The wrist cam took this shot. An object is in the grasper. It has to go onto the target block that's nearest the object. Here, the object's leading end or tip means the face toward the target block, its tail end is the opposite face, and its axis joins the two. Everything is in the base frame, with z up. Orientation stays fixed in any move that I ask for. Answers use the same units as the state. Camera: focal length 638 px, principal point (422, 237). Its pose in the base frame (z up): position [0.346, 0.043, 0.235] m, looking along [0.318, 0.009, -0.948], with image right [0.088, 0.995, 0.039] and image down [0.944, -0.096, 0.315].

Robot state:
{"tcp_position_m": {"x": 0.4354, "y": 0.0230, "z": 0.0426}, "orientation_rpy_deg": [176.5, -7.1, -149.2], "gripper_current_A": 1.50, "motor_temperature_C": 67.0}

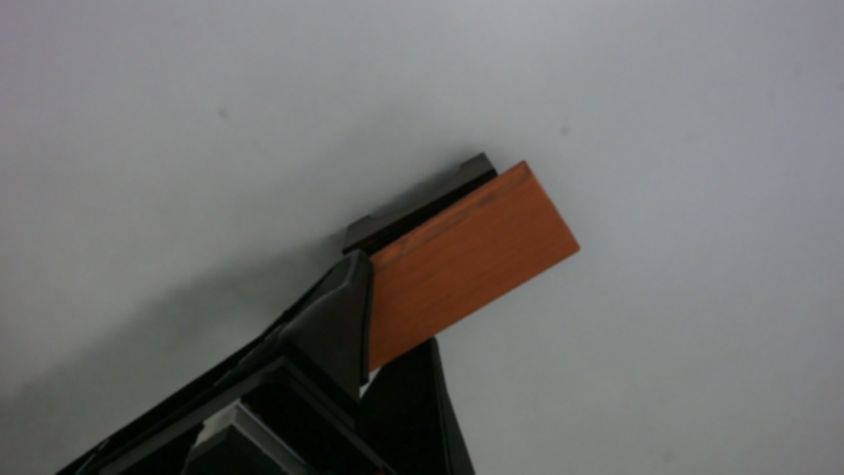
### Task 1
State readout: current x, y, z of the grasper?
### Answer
{"x": 0.4354, "y": 0.0230, "z": 0.0426}
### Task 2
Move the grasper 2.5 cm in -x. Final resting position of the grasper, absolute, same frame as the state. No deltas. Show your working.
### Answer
Now at {"x": 0.4354, "y": 0.0230, "z": 0.0426}
Move by {"x": -0.0250, "y": 0.0000, "z": 0.0000}
x: 0.4354 - 0.0250 = 0.4104
y: 0.0230 + 0.0000 = 0.0230
z: 0.0426 + 0.0000 = 0.0426
Answer: {"x": 0.4104, "y": 0.0230, "z": 0.0426}
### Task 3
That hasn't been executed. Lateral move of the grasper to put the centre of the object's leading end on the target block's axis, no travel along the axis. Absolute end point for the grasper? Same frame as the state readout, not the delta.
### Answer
{"x": 0.4329, "y": 0.0264, "z": 0.0426}
